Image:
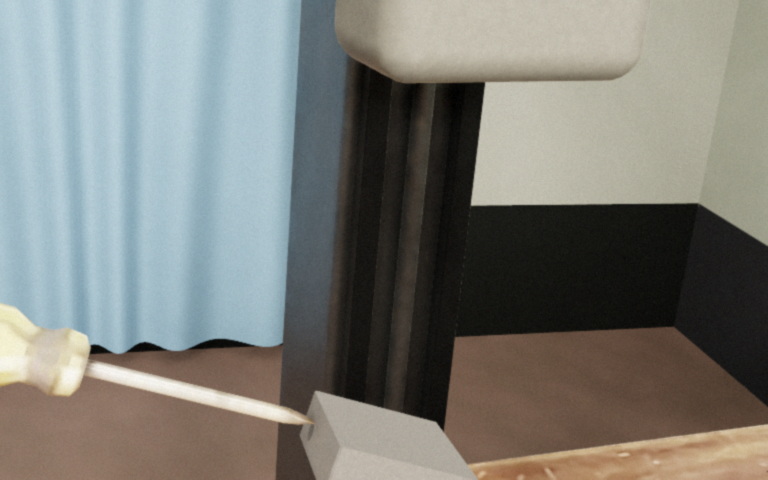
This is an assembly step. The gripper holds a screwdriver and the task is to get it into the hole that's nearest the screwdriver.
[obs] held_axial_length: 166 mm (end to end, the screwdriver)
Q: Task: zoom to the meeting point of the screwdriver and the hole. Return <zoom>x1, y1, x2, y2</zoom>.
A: <zoom>230, 360, 340, 470</zoom>
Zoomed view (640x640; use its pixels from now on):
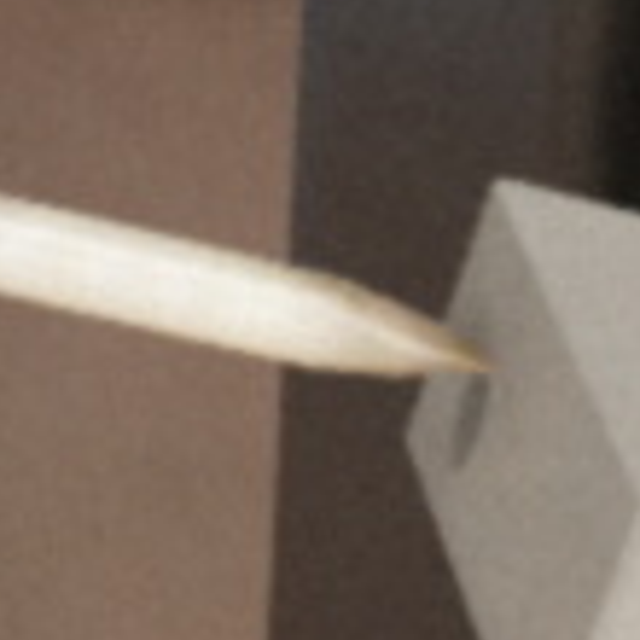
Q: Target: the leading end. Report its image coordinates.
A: [485, 361]
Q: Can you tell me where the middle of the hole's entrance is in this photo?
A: [469, 419]
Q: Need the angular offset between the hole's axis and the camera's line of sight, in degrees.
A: 76
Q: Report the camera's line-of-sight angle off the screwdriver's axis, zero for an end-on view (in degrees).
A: 76
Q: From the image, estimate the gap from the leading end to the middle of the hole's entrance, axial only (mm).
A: 1
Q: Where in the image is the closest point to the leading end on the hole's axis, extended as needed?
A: [454, 415]
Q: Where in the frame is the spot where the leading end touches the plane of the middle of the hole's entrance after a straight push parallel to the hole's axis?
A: [500, 365]
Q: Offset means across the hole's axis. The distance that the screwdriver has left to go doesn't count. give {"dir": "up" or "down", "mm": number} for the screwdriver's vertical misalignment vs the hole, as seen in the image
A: {"dir": "up", "mm": 3}
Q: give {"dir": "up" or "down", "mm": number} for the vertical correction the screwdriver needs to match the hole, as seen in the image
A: {"dir": "down", "mm": 3}
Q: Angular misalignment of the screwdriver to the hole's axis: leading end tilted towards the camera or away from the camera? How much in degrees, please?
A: 0 degrees
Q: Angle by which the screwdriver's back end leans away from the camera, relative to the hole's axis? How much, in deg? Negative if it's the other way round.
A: 0
